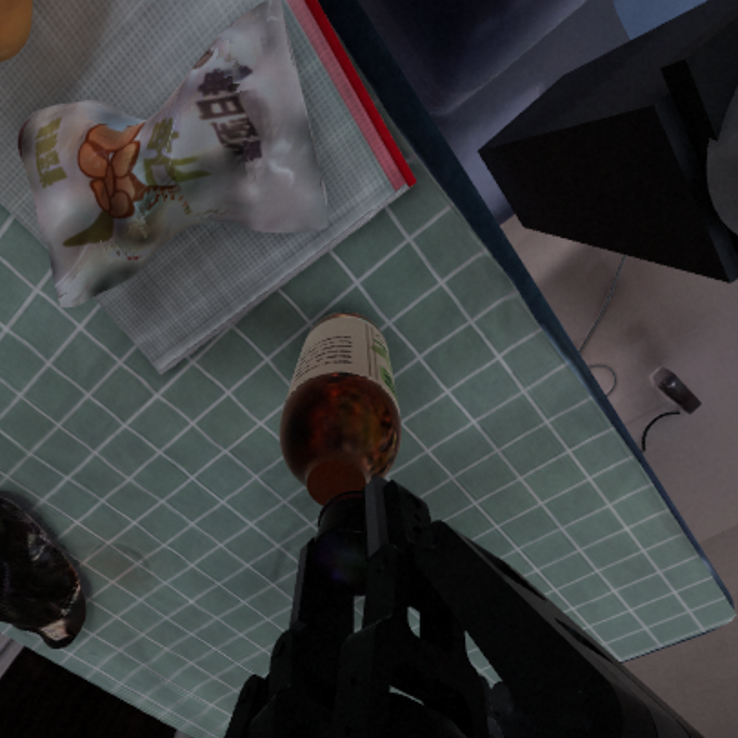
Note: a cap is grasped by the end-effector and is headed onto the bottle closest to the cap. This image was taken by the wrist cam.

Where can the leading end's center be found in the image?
[360, 526]
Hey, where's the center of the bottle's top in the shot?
[336, 485]
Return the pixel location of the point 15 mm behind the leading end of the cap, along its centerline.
[355, 553]
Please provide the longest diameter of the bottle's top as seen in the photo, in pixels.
60
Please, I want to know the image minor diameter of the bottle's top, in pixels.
48
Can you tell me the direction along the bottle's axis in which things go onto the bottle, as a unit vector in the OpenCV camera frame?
[0.04, -0.47, 0.88]
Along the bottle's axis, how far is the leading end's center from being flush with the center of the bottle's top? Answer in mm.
23 mm
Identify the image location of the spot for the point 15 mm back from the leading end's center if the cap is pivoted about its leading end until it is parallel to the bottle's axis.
[360, 556]
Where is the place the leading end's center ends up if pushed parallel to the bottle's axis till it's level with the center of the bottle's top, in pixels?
[360, 489]
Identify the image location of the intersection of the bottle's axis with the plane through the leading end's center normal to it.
[334, 522]
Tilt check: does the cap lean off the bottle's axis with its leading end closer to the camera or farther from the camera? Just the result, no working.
Farther
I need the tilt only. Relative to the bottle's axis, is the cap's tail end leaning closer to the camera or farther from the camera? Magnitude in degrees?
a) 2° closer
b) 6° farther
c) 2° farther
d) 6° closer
d
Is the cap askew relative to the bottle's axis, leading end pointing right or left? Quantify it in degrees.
8° right
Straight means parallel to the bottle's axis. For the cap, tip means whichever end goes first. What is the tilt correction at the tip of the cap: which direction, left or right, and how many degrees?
Left, 8°
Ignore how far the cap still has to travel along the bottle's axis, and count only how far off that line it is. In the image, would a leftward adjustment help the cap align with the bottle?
Yes
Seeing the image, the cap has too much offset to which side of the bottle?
The right
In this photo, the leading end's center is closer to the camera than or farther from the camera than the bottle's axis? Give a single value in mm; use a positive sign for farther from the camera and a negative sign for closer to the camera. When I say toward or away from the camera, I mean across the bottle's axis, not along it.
2
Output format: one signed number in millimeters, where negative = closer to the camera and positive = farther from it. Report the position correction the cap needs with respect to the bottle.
-2
